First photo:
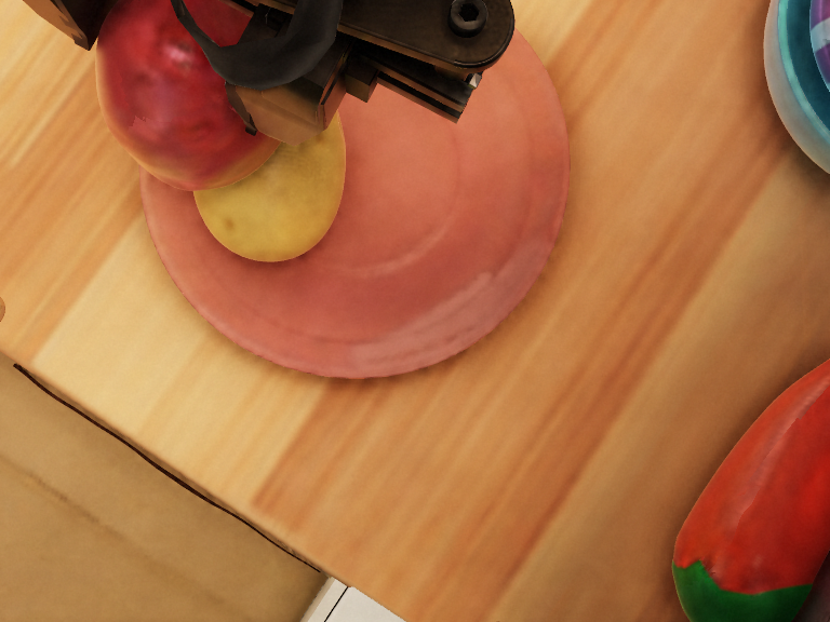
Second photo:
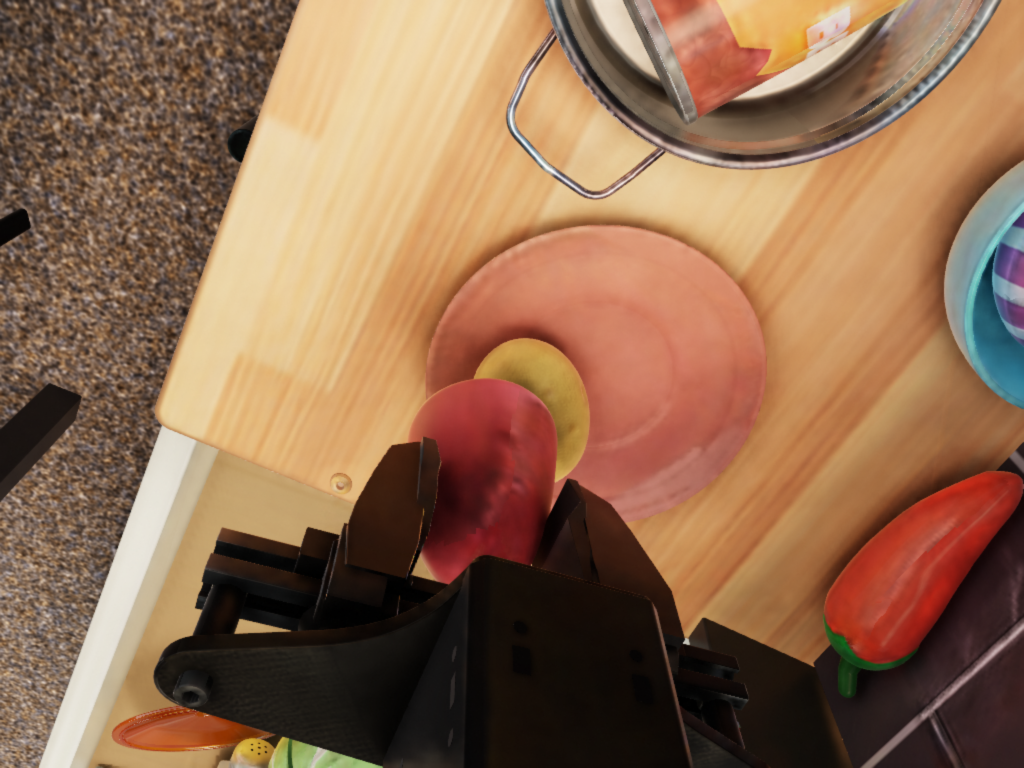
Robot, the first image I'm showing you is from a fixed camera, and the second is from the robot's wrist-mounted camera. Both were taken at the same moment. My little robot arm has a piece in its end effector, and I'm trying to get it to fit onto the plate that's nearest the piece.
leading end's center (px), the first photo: (208, 91)
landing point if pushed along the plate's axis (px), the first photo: (227, 139)
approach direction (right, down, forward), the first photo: [-0.04, 0.15, 0.99]
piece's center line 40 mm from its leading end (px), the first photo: (175, 52)

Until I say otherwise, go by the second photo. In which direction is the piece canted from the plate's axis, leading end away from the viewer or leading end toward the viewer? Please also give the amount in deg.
toward, 9.0°

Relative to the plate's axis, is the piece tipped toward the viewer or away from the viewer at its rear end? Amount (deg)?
away, 9.0°
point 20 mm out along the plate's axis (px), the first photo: (355, 140)
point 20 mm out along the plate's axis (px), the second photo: (599, 421)
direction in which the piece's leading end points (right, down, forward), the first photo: [-0.02, -0.01, 1.00]
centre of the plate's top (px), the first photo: (356, 165)
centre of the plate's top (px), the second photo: (594, 385)
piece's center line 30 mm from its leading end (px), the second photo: (479, 528)

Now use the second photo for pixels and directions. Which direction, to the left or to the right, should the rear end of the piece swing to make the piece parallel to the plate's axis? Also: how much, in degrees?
right, 0.2°

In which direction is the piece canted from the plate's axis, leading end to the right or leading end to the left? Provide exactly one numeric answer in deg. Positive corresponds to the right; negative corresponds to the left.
0.2
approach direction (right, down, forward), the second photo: [0.02, -0.48, 0.88]
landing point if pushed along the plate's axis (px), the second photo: (490, 377)
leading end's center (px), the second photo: (485, 440)

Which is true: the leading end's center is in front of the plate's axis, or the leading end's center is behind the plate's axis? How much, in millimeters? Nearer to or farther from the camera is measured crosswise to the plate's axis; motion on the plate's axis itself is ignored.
in front, 3.5 mm

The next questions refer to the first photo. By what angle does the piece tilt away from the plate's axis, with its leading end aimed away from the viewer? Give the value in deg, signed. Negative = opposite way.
8.6

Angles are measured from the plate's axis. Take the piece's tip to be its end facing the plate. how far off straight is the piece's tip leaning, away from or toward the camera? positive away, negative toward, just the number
+8.6°
